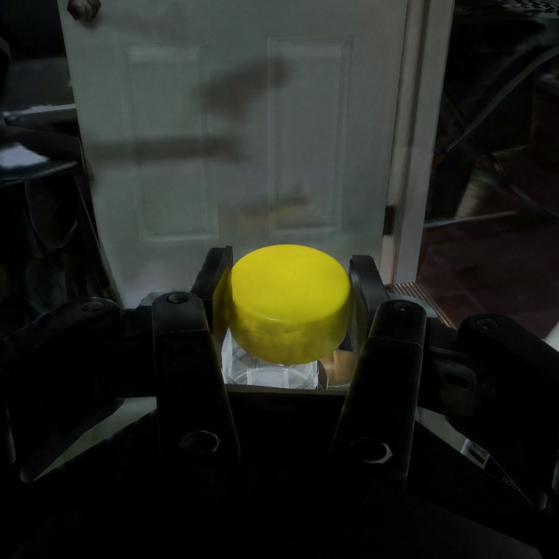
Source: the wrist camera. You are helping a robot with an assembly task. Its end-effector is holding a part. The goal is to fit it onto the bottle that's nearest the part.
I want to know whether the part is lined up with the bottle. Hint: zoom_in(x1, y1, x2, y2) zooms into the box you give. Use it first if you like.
zoom_in(150, 210, 410, 470)
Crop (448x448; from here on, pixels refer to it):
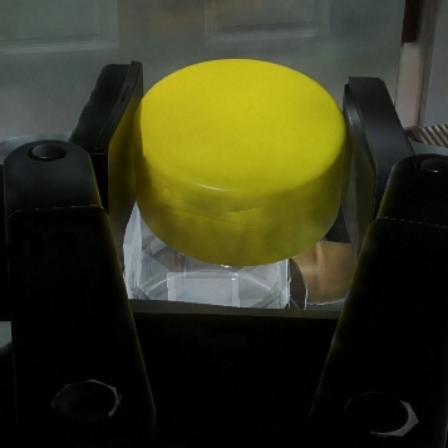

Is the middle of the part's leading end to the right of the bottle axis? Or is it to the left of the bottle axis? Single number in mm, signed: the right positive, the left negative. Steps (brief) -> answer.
Bottom at x=238, y=192, bottle at x=206, y=223
Gap along the axis ≈ 4.1 mm
Pushed straight on, it lands at x=237, y=211
Its miss has a component of 31.0 px to the right
Scale that way ≈ 5.9 px/mm
Offset = 31.0 / 5.9 = 5.3 mm
Final answer: 5.3

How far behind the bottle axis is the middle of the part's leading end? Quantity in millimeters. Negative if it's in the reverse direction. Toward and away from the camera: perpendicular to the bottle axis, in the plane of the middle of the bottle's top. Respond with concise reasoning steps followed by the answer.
Bottom at x=238, y=192, bottle at x=206, y=223
Gap along the axis ≈ 4.1 mm
Pushed straight on, it lands at x=237, y=211
Its miss has a component of 11.7 px away from the viewer
Scale that way ≈ 3.68 px/mm
Offset = 11.7 / 3.68 = 3.2 mm
Final answer: 3.2

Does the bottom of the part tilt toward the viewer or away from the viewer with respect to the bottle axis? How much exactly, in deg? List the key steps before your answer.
If it were straight, the part would be seen about 53° from end-on
It's seen about 47° from end-on
Its rear end leans 53 - 47 = 6° toward the viewer, so its bottom points away from the viewer
Final answer: Away, 6 degrees

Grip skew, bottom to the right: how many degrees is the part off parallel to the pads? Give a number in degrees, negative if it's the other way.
1

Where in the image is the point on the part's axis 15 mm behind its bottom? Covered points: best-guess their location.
x=239, y=124

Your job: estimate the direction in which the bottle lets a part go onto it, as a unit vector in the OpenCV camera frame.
[0.00, 0.84, 0.55]

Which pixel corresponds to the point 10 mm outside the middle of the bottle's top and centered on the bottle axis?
x=206, y=175

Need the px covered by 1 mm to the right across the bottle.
5.9
